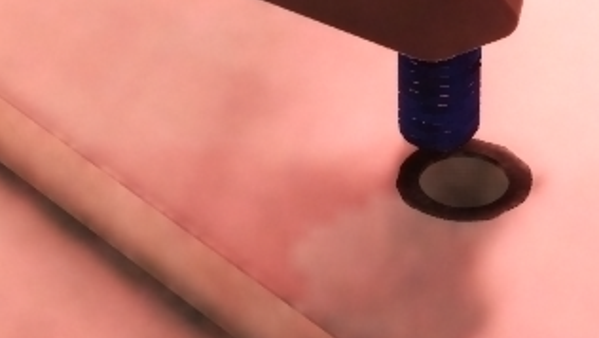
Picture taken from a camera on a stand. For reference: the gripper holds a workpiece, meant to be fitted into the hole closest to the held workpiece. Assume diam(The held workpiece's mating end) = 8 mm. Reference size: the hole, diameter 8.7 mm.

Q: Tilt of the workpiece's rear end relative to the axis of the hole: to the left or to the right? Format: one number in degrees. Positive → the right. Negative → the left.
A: -1
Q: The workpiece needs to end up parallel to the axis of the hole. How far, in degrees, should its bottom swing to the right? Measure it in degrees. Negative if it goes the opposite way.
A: -1
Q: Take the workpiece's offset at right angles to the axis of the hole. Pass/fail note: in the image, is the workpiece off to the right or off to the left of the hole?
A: Off to the left
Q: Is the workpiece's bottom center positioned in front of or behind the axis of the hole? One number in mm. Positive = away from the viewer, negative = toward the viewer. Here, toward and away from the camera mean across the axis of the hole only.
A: 5
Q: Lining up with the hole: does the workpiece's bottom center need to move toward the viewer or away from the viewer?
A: toward
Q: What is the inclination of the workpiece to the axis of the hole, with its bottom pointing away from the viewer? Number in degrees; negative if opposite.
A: 10
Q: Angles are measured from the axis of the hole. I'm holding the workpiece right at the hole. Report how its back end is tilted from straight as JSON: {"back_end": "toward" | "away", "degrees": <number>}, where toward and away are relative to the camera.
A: {"back_end": "toward", "degrees": 10}
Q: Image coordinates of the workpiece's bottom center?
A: [439, 123]
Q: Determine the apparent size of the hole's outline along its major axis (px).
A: 91
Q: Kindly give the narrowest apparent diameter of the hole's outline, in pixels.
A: 55
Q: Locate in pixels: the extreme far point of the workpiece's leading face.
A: [439, 93]
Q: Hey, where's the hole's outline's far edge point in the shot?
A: [464, 151]
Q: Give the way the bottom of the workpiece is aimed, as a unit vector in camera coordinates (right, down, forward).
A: [0.02, 0.73, 0.69]
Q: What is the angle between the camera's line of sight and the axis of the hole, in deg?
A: 52
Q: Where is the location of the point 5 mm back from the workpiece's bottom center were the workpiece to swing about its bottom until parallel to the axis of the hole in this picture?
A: [439, 82]
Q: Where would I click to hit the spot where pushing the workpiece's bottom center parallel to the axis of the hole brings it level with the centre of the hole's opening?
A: [438, 146]
